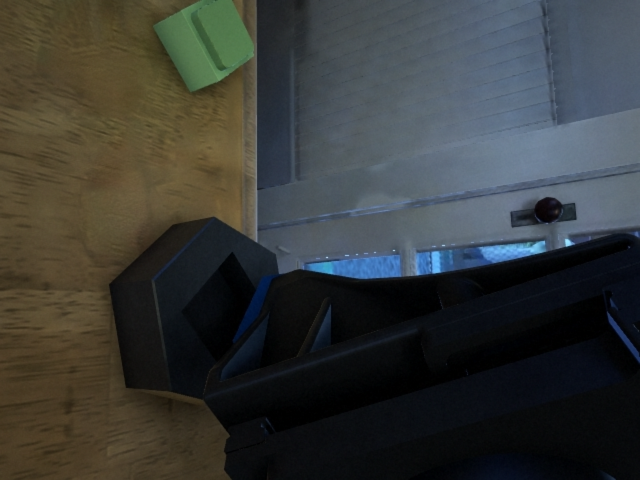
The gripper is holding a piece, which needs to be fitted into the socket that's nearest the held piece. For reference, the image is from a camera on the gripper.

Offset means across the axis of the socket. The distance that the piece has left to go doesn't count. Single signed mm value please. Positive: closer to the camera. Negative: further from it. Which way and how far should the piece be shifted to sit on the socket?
-1.1

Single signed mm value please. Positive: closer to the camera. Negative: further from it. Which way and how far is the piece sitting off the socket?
1.1

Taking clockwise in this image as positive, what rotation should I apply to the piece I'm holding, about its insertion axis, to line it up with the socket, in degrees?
+5°

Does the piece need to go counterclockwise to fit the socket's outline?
No

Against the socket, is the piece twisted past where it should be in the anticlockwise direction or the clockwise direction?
anticlockwise

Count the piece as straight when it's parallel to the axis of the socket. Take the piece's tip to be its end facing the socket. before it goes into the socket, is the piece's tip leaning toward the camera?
yes

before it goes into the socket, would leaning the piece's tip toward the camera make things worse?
yes

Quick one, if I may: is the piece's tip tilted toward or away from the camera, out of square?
Toward

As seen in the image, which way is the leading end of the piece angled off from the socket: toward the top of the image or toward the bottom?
bottom

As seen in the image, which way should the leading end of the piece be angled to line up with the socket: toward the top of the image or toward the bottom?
top

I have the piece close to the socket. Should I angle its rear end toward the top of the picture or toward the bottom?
Bottom

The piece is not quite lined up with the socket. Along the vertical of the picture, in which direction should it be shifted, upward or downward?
Upward
